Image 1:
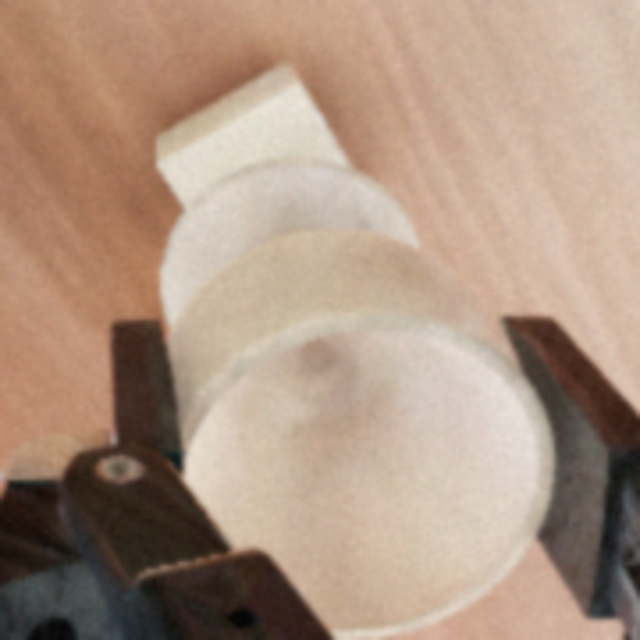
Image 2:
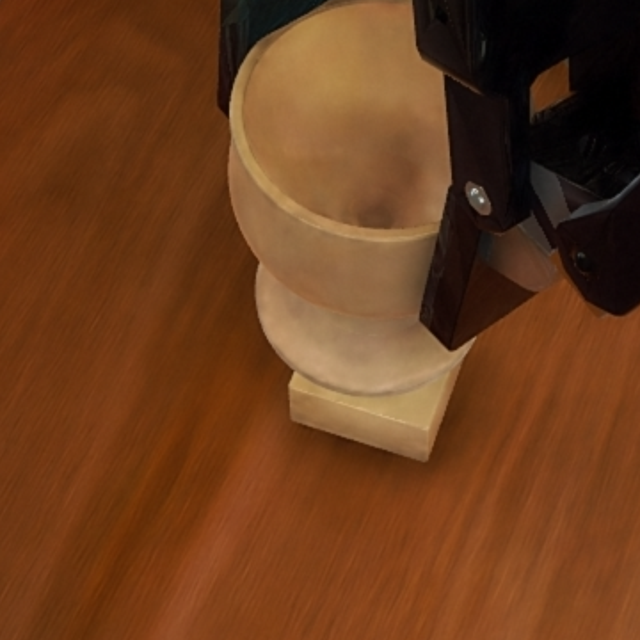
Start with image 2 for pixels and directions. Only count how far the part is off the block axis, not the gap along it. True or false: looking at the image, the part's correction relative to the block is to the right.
True
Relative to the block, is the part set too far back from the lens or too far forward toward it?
Too far forward toward the lens, 4 mm.
